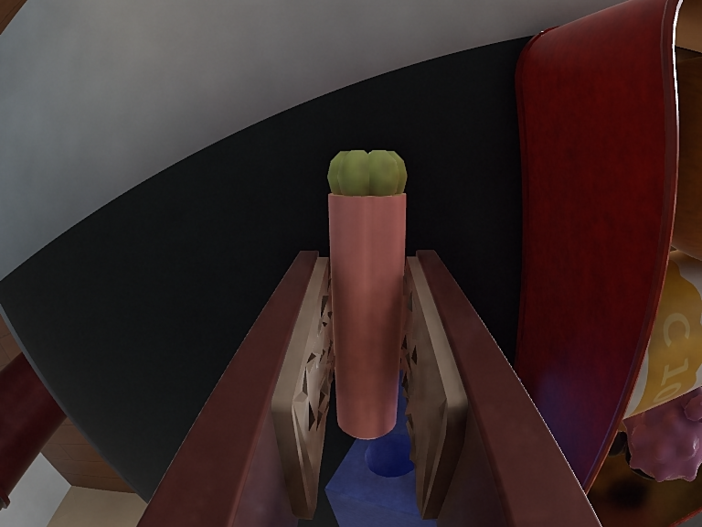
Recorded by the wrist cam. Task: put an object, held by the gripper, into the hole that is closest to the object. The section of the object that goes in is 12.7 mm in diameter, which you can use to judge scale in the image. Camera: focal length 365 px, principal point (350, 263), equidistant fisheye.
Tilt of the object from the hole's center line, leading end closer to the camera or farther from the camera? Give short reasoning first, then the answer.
If it were straight, the object would be seen about 43° from end-on
It's seen about 50° from end-on
Its rear end leans 50 - 43 = 7° farther from the camera, so its leading end points closer to the camera
Final answer: Closer
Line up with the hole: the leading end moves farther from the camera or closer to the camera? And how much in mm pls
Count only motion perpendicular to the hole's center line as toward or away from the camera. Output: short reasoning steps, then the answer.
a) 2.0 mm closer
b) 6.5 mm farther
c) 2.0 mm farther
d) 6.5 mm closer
Leading end at (366, 424), hole at (392, 454)
Gap along the axis ≈ 14.8 mm
Pushed straight in, it lands at (374, 463)
Its miss has a component of 6.1 px closer to the camera
Scale that way ≈ 3.12 px/mm
Offset = 6.1 / 3.12 = 2.0 mm
Final answer: c
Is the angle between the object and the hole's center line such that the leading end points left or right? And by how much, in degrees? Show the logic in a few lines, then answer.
Leading end at (366, 424)
50 mm back along its center line: (367, 181)
If it were straight, that would be at (323, 189)
The difference has a component of 45.1 px right
At about 6.23 px/mm, that's 45.1 / 6.23 = 7.2 mm
Its rear end leans asin(7.2 / 50) = 8° that way, so its leading end points left
Final answer: 8° left
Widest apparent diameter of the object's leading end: 58 px
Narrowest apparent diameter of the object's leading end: 37 px
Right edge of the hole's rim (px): (421, 449)
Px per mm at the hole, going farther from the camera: 3.1
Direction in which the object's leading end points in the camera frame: [0.01, 0.96, 0.26]
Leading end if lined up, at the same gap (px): (387, 414)
